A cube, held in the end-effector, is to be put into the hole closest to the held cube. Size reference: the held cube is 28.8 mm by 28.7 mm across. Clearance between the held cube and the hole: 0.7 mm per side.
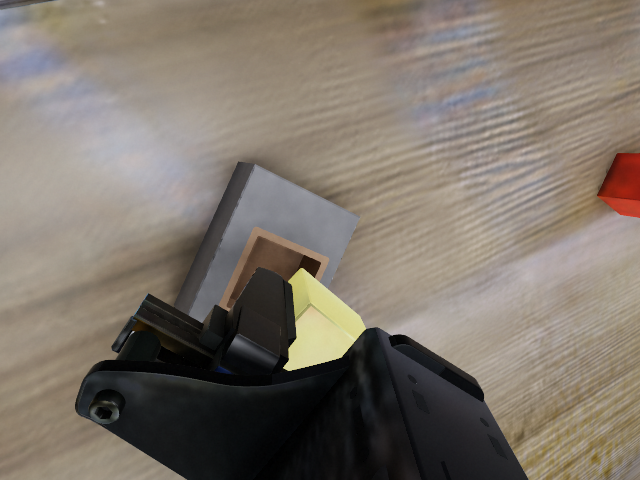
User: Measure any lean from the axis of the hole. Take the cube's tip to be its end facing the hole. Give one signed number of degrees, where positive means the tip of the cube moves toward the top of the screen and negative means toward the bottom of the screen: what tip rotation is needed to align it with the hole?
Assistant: -3.4
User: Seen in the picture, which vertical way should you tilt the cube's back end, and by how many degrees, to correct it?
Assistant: Up, 3.4°
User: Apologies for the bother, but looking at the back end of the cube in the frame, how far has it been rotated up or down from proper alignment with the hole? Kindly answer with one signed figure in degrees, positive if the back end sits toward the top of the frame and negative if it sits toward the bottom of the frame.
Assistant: -3.4°
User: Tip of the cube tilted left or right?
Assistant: Right
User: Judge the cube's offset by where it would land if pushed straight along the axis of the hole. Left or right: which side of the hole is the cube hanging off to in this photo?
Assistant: right
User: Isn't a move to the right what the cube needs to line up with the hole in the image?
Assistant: No
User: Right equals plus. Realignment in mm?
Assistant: -0.9 mm
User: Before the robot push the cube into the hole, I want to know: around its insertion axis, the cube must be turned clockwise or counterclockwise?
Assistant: Counterclockwise
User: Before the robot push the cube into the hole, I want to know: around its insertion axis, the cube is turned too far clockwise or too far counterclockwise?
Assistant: Too far clockwise
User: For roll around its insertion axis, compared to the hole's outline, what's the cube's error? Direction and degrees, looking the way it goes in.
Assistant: Clockwise 15.2°
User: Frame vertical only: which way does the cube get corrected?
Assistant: Toward the top
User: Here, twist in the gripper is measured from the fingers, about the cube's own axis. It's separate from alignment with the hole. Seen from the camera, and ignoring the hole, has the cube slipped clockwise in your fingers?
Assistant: Yes
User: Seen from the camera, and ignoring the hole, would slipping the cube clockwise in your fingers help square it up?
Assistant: No
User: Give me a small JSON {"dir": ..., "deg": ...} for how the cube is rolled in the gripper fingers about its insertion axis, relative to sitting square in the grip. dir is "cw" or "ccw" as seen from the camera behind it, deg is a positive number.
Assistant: {"dir": "cw", "deg": 7.8}
